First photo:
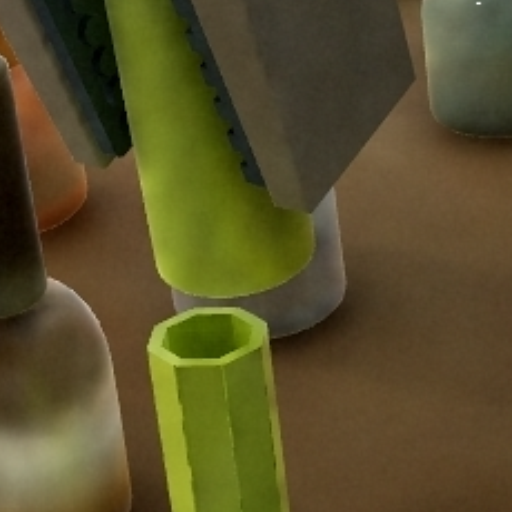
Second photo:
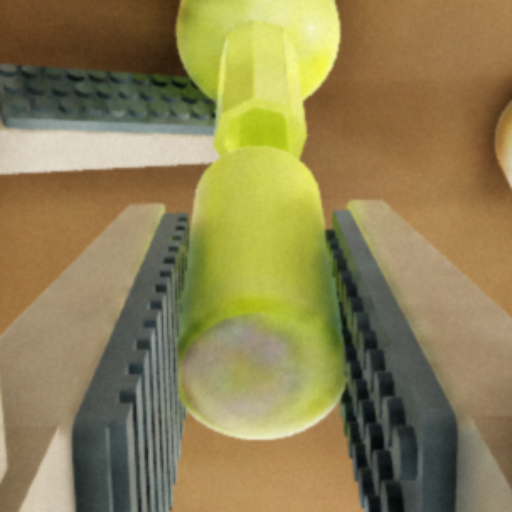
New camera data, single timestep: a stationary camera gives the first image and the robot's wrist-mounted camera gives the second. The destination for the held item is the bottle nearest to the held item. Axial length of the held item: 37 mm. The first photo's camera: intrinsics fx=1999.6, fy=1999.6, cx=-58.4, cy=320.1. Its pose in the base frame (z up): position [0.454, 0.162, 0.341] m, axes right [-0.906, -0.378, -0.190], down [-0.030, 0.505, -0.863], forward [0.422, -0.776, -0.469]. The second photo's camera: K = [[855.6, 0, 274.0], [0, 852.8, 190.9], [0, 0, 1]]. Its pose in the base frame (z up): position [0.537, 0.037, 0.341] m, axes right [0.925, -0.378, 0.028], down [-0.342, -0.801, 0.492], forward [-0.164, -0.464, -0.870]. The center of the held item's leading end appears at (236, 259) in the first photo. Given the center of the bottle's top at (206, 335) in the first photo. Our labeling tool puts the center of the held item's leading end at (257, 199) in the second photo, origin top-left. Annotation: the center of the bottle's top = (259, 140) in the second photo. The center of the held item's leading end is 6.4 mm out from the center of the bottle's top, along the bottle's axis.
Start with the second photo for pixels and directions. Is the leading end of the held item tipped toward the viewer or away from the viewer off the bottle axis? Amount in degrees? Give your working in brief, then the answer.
Leading end at (257, 199)
30 mm back along its center line: (259, 335)
If it were straight, that would be at (260, 343)
The difference has a component of 8.2 px toward the viewer
At about 7.55 px/mm, that's 8.2 / 7.55 = 1.1 mm
Its tail end leans asin(1.1 / 30) = 2° that way, so its leading end points away from the viewer
So: 2° away

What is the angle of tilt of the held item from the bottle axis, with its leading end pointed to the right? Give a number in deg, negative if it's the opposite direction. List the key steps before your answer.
Leading end at (257, 199)
30 mm back along its center line: (259, 335)
If it were straight, that would be at (260, 343)
The difference has a component of 0.6 px to the left
At about 9.65 px/mm, that's 0.6 / 9.65 = 0.1 mm
Its tail end leans asin(0.1 / 30) = 0° that way
So: 0

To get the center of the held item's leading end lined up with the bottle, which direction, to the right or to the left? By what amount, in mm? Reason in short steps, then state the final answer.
Leading end at (257, 199), bottle at (259, 140)
Gap along the axis ≈ 6.4 mm
Pushed straight on, it lands at (257, 177)
Its miss has a component of 3.8 px to the left
Scale that way ≈ 7.18 px/mm
Offset = 3.8 / 7.18 = 0.5 mm
So: 0.5 mm right

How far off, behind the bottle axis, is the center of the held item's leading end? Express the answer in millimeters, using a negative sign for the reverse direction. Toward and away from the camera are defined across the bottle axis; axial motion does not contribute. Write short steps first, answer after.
The second photo: leading end at (257, 199), bottle at (259, 140)
The first photo: leading end at (236, 259), bottle at (206, 335)
Let g be the gap along the axis, d the offset away from the second photo's camera, and s the offset to the right in the second photo
s ≈ -0.5 mm
In the second photo it looks 8.0 mm out along the axis: 0.44 g + 0.9 d = 8.0
In the first photo it looks 7.5 mm out along the axis: 0.87 g + 0.37 d + 0.33 s = 7.5
Solving: g = 6.4 mm, d = 5.8 mm
So: 5.8
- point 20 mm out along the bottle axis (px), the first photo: (181, 165)
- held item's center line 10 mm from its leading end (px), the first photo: (222, 176)
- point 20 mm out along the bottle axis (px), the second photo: (262, 214)
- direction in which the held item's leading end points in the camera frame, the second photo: [-0.03, -0.46, 0.89]
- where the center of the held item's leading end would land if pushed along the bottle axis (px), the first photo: (243, 311)
